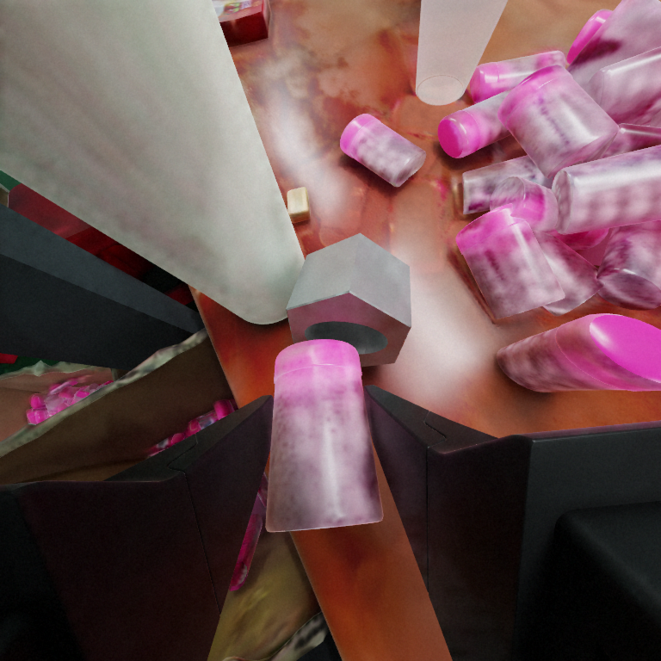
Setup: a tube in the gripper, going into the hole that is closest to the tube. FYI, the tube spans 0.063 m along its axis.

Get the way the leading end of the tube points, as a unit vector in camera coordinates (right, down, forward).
[-0.08, -0.79, 0.61]

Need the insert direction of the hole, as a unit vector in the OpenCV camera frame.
[0.18, -0.79, 0.59]

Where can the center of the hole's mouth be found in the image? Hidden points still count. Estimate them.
(344, 339)

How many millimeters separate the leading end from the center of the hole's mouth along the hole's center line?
9 mm

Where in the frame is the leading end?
(316, 350)

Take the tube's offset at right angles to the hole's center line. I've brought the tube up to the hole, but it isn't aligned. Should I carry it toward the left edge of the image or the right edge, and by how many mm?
The right edge, 12 mm

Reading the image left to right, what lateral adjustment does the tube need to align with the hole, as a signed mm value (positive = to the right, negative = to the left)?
+12 mm

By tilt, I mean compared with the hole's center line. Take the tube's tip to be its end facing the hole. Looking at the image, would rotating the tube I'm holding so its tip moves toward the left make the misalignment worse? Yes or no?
Yes

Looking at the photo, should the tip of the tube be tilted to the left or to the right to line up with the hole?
To the right.

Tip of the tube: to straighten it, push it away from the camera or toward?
Toward

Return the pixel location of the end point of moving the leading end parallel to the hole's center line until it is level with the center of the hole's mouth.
(320, 334)

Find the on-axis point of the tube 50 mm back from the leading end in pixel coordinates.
(322, 476)

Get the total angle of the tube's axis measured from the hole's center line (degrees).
14°
